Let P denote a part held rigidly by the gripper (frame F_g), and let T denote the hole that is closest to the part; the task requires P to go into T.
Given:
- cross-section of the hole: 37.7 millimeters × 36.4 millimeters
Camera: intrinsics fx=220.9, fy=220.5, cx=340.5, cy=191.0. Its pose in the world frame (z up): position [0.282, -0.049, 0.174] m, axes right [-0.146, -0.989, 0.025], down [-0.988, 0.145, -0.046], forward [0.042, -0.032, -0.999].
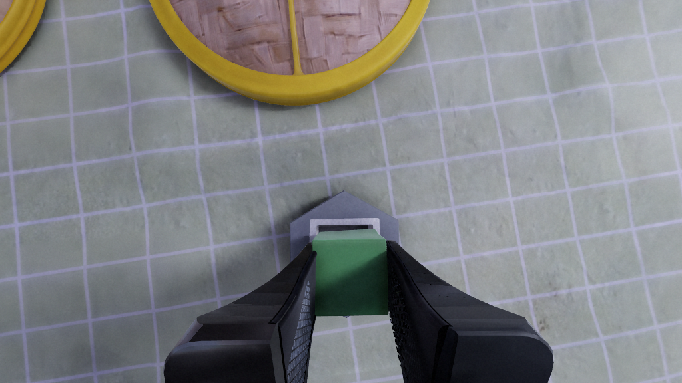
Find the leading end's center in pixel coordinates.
(348, 258)
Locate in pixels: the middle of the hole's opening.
(345, 253)
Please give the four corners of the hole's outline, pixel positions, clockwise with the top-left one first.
(315, 225), (373, 224), (375, 281), (316, 283)
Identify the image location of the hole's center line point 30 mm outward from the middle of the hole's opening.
(347, 267)
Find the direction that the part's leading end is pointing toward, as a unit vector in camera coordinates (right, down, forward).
[0.01, 0.05, 1.00]
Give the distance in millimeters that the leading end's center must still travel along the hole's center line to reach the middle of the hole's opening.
Hard to tell when looking along the axis: about 0 to 15 mm. A side view would settle it.
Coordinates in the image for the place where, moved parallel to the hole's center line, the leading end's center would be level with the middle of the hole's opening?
(347, 255)
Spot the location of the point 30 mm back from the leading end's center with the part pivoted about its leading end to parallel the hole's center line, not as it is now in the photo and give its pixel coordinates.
(352, 274)
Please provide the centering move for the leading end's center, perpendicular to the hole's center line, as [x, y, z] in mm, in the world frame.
[1.7, 1.5, 0.0]
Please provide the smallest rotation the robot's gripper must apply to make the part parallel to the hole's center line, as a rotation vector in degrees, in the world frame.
[2, 0, 0]
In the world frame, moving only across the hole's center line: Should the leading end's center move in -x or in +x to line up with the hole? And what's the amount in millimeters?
+x, 1.7 mm
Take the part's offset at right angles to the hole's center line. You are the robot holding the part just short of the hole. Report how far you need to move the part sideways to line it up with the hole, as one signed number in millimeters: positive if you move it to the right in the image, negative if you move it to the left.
-1.7 mm
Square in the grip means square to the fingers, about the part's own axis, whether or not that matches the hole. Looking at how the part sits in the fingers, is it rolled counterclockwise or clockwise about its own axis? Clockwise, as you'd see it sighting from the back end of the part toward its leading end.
Counterclockwise
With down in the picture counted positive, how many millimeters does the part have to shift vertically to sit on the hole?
-1.4 mm
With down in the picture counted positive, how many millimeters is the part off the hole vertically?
1.4 mm
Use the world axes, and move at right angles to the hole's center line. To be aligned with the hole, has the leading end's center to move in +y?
Yes
